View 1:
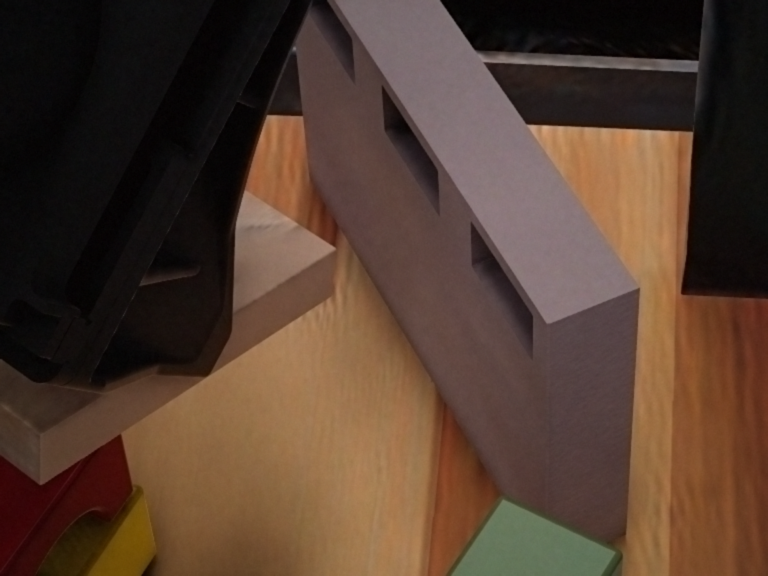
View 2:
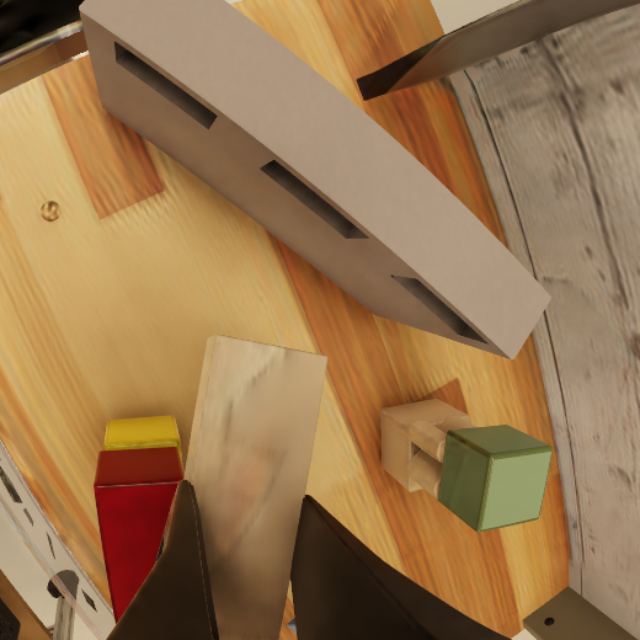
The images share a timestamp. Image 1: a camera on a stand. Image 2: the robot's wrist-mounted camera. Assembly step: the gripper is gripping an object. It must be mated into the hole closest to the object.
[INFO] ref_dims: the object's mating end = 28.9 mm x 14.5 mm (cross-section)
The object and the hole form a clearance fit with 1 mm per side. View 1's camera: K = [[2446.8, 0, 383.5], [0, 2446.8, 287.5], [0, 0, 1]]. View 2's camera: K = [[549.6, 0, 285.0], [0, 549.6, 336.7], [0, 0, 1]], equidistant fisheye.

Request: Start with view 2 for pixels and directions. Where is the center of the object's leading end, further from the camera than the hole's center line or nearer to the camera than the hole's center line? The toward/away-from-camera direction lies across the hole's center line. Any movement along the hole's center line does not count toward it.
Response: further

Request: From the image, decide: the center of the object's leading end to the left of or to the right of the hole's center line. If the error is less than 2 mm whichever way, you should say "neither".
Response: right

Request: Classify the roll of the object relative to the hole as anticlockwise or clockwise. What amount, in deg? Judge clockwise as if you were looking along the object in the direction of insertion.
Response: 4 deg anticlockwise

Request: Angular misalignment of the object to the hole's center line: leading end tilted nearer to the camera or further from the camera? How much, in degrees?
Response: 8 deg further

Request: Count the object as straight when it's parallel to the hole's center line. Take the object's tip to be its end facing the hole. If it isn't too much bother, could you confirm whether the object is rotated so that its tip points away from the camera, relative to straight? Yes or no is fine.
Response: Yes

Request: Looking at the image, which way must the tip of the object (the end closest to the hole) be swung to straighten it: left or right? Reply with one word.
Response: right

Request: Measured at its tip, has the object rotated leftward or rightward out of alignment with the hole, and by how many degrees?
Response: Leftward, 25°

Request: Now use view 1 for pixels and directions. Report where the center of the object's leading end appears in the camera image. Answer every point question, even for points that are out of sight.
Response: [288, 242]

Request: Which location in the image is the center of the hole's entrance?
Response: [410, 150]

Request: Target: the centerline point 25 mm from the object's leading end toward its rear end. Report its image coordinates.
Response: [211, 289]

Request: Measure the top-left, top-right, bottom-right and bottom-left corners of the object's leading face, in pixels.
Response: [245, 187], [337, 247], [332, 296], [241, 237]

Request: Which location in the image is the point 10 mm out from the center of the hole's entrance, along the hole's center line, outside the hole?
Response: [371, 164]

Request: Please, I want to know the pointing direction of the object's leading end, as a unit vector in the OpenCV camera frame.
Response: [0.66, -0.43, 0.61]

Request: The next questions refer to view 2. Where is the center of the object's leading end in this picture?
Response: [266, 346]

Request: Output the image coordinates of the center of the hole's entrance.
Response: [313, 201]

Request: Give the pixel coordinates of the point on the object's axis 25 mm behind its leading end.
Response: [250, 442]

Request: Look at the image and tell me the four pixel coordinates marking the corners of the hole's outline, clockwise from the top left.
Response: [258, 168], [274, 159], [370, 238], [346, 238]

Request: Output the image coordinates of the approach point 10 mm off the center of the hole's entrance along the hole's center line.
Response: [290, 232]

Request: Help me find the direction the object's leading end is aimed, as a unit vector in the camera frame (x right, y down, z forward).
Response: [0.17, -0.98, 0.11]

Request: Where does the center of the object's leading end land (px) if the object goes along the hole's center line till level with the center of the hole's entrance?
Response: [348, 231]

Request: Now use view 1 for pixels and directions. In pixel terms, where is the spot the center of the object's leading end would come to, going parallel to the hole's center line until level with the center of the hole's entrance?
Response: [433, 187]

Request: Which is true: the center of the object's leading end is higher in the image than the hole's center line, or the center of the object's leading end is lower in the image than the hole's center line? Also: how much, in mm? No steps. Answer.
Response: 10 mm lower

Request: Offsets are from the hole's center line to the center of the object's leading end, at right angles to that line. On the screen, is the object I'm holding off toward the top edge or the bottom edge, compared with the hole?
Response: bottom
